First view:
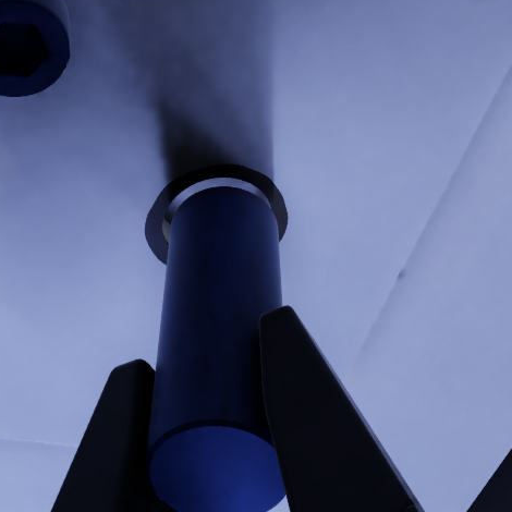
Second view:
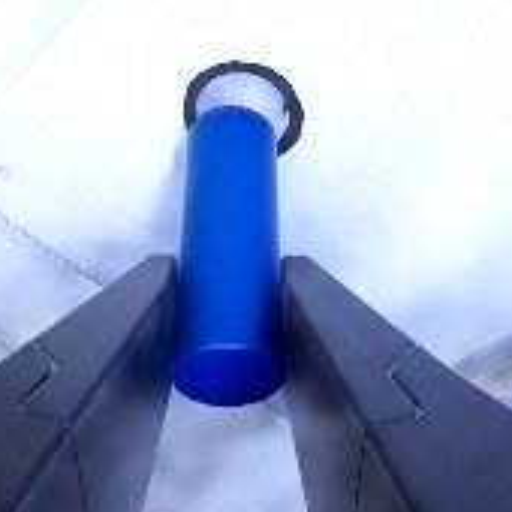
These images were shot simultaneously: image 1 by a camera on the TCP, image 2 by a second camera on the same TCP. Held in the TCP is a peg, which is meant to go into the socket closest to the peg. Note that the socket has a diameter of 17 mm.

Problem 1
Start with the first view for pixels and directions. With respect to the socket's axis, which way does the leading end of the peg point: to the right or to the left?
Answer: right
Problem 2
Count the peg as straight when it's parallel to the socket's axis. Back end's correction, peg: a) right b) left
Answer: a
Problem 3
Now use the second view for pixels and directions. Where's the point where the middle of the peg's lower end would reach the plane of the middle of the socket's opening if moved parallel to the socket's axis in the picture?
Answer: (234, 124)
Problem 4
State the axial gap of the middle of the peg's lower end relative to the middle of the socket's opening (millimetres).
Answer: 5
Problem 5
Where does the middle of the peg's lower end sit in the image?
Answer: (231, 139)
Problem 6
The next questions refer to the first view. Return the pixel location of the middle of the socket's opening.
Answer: (217, 223)
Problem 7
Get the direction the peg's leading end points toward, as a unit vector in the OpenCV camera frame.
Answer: [0.13, -0.56, 0.82]
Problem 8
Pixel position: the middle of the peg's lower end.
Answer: (224, 230)
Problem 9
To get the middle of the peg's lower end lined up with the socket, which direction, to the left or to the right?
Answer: left
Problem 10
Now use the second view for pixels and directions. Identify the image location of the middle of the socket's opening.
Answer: (241, 115)
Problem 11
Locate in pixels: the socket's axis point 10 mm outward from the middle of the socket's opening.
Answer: (234, 146)
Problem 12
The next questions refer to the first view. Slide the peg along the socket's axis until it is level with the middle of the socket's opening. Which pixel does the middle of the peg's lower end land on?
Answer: (218, 211)
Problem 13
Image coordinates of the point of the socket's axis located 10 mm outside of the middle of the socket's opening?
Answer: (227, 263)
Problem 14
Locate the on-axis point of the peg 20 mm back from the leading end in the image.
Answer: (220, 312)
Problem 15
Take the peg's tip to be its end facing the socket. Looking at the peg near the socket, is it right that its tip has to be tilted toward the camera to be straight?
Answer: Yes
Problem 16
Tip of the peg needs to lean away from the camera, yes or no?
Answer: No
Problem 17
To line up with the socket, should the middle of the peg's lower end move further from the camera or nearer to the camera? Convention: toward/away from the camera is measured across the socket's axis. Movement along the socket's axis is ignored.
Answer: further
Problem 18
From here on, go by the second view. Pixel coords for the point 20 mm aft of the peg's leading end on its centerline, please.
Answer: (230, 221)
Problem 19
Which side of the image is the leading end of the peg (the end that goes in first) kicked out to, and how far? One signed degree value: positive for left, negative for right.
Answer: 8.5°
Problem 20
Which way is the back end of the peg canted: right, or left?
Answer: It's canted right.
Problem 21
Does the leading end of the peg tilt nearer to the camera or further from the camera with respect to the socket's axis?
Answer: nearer
